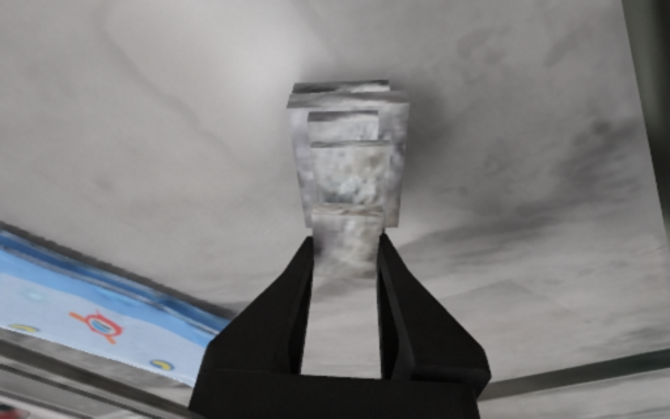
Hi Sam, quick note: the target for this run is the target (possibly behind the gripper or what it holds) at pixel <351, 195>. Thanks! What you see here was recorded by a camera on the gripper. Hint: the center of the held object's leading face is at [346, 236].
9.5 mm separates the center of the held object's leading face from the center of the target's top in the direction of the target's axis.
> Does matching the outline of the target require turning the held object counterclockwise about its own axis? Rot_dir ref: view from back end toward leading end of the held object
yes

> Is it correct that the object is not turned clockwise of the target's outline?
No

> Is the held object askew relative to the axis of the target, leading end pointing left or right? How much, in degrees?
0°

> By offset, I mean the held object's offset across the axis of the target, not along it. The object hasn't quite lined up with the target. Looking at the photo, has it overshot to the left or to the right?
It has overshot to the left.

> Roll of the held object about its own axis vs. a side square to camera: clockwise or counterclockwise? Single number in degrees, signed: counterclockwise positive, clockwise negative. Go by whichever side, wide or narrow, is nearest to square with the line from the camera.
-1

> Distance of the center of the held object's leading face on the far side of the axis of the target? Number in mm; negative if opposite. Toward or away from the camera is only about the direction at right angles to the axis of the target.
+17.5

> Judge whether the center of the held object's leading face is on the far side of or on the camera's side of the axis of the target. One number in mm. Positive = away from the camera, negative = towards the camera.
+17.5

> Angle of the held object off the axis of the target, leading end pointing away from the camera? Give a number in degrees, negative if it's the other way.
+7

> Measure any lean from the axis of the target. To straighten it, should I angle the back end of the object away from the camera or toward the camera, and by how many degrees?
Away from the camera, 7 degrees

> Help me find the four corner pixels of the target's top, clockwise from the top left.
[309, 147], [390, 146], [385, 233], [320, 233]

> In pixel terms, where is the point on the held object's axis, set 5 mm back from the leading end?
[345, 243]

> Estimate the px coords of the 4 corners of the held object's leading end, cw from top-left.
[313, 202], [382, 205], [374, 266], [314, 263]

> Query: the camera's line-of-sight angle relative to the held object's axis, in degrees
42

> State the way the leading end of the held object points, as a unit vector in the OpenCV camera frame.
[0.04, -0.61, 0.79]

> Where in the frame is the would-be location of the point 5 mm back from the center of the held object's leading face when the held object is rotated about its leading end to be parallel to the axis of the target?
[345, 244]

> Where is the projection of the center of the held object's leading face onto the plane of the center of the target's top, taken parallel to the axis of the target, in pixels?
[346, 221]
